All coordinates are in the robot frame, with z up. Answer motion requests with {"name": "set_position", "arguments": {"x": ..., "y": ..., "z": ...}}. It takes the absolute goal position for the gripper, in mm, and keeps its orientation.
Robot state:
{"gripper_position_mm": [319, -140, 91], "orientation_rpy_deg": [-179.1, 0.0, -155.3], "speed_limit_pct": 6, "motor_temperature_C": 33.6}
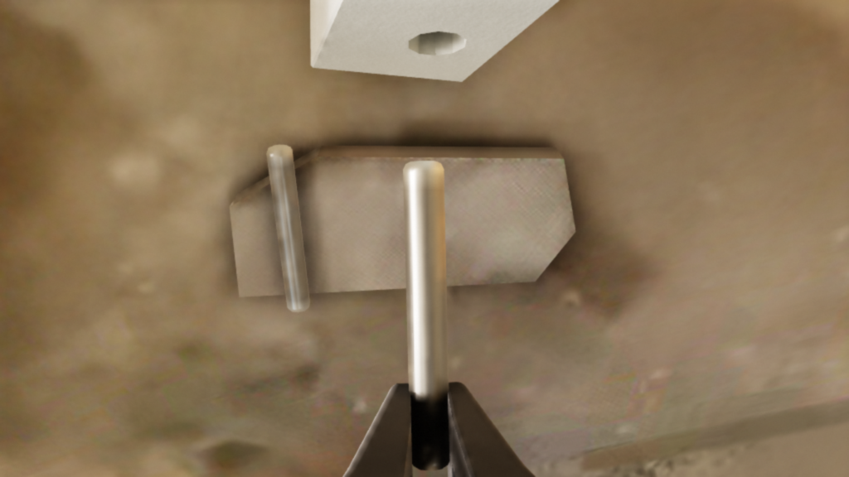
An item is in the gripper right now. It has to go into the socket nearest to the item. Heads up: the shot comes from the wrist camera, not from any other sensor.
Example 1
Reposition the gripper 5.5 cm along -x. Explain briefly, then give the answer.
Now at [319, -140, 91]
Move by [-55, 0, 0]
x: 319 - 55 = 264
y: -140 + 0 = -140
z: 91 + 0 = 91
Answer: {"name": "set_position", "arguments": {"x": 264, "y": -140, "z": 91}}
